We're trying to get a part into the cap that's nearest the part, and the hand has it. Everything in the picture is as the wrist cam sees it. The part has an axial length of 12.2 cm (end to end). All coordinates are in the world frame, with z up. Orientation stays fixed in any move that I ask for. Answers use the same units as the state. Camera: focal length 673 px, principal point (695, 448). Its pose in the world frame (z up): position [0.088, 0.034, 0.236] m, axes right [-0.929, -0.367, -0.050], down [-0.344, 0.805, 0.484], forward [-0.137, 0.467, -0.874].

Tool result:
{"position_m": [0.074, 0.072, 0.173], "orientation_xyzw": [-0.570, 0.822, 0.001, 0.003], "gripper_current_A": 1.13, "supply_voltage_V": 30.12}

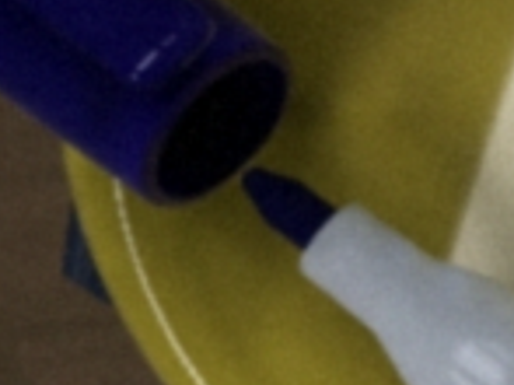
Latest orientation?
[-0.570, 0.822, 0.001, 0.003]

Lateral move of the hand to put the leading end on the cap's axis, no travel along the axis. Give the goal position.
[0.074, 0.071, 0.172]
